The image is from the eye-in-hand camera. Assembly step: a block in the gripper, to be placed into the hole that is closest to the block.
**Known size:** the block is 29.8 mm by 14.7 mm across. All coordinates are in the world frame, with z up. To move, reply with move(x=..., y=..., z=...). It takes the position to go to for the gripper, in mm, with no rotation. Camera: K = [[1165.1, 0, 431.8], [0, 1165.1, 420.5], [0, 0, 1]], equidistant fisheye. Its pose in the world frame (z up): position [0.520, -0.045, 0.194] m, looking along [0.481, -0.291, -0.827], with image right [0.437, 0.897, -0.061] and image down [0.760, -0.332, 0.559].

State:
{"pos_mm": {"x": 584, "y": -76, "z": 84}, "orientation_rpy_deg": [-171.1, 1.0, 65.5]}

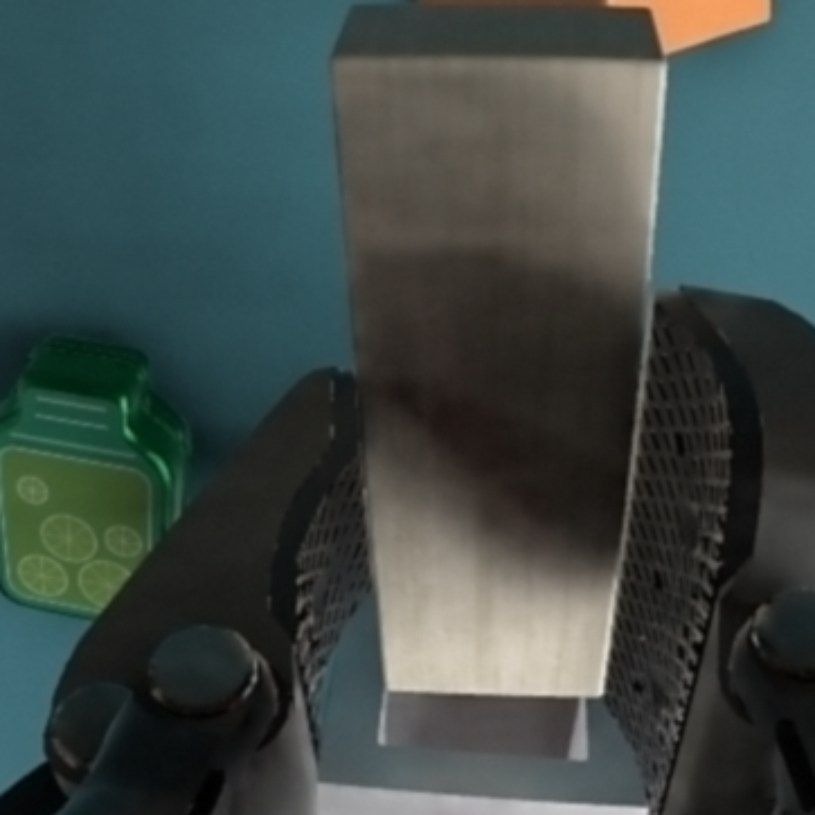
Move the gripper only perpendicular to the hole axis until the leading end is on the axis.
move(x=584, y=-76, z=82)
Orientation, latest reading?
[-171.1, 1.0, 65.5]
